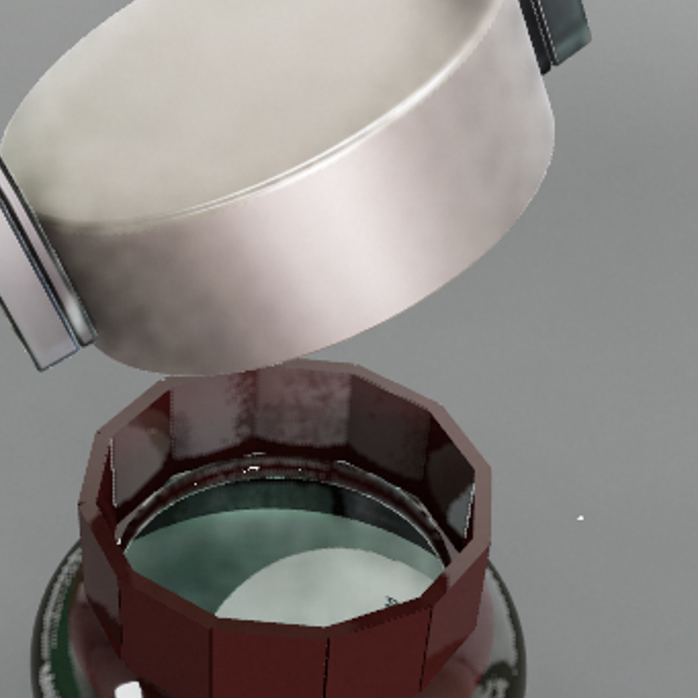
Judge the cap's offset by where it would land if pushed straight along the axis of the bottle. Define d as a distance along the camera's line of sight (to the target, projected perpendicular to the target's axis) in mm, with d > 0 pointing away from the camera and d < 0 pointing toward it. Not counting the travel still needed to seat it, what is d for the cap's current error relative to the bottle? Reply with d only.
11
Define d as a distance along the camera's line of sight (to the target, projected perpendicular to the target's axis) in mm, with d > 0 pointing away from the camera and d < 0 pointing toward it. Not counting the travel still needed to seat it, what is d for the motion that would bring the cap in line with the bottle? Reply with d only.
-11
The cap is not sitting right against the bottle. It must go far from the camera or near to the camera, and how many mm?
Near to the camera, by 11 mm.
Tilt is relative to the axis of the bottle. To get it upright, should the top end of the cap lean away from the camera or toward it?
toward
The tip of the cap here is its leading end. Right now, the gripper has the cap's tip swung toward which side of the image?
Right
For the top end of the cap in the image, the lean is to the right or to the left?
left
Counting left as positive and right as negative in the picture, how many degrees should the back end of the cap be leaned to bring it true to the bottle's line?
-24.7°
